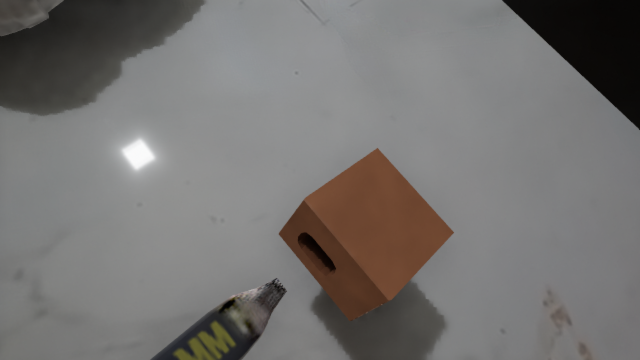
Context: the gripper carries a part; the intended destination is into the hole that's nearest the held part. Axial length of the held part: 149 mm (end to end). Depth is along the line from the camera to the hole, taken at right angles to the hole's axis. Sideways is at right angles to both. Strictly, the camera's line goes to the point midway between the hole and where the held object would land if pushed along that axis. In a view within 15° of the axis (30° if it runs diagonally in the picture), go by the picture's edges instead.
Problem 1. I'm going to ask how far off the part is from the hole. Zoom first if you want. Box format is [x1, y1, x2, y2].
[170, 150, 380, 360]
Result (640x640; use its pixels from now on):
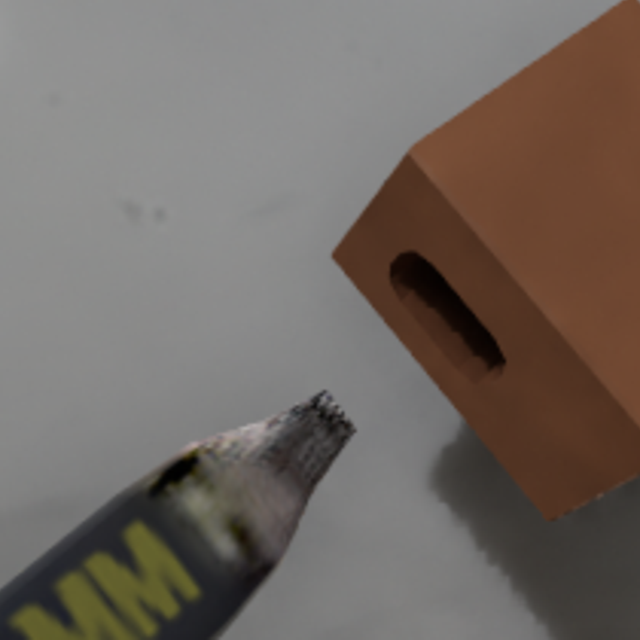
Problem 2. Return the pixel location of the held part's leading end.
(339, 410)
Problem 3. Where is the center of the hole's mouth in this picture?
(445, 318)
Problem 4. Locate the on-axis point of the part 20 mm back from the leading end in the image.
(154, 571)
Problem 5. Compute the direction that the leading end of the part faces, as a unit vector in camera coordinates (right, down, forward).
[0.67, -0.49, 0.56]
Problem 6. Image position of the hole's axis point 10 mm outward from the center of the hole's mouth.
(368, 381)
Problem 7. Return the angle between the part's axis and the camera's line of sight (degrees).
68°
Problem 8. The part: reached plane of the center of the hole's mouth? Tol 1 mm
no
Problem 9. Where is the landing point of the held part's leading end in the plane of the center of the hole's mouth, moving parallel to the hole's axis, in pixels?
(448, 320)
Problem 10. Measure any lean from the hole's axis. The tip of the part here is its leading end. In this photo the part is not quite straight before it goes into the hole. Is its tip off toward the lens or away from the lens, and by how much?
Toward the lens, 2°
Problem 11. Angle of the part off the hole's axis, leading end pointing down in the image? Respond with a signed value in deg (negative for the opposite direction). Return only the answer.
-1
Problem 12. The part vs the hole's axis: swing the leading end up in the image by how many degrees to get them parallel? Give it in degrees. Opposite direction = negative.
-1
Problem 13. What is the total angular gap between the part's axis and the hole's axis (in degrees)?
2°
